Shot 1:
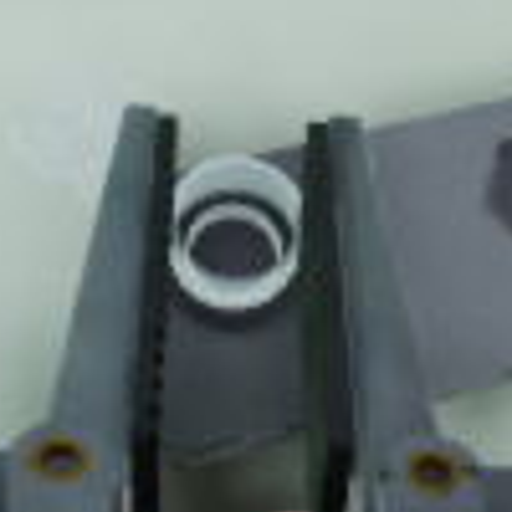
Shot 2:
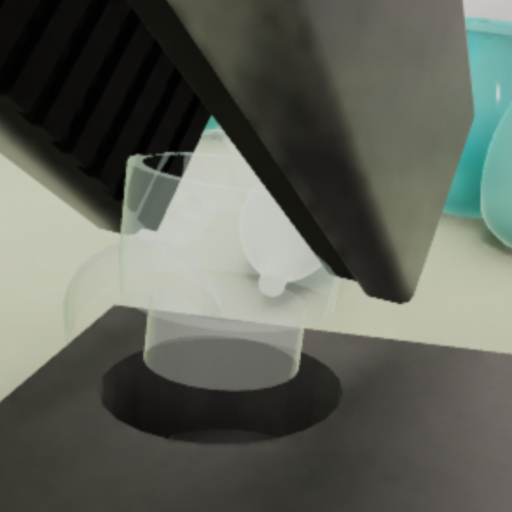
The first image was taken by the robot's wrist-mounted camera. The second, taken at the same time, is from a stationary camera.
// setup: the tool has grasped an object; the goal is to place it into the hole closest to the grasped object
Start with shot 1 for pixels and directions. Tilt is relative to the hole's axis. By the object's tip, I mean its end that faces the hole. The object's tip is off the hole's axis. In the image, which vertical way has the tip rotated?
Down
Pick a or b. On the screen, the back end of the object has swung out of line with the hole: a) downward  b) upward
b
